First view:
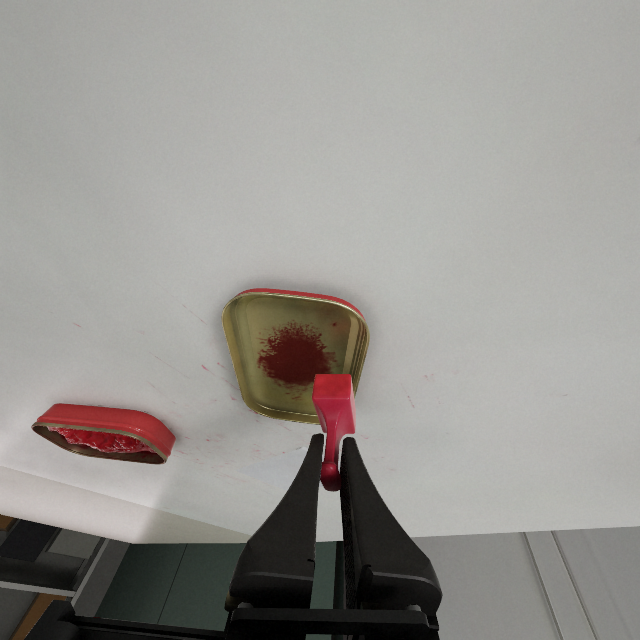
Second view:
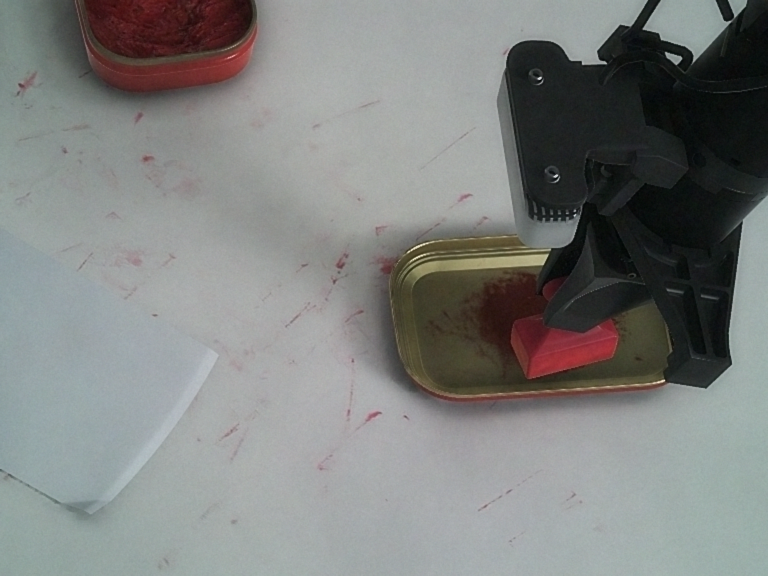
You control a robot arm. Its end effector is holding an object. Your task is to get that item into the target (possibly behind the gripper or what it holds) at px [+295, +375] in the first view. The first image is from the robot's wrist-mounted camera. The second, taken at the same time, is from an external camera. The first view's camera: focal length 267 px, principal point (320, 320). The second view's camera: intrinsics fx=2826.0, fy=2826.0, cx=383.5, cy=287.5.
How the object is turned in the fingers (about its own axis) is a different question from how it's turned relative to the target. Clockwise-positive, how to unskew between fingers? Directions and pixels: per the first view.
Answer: +12°

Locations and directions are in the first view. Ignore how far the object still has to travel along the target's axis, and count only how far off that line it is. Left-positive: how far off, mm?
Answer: -28.6 mm

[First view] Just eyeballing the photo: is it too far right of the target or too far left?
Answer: It's too far right.

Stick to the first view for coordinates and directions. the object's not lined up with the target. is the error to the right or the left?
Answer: to the right

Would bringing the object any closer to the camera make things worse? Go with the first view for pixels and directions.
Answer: Yes

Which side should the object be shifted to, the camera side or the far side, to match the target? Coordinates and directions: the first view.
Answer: The far side, 3.9 mm.

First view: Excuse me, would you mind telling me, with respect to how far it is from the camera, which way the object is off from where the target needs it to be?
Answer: Too near the camera
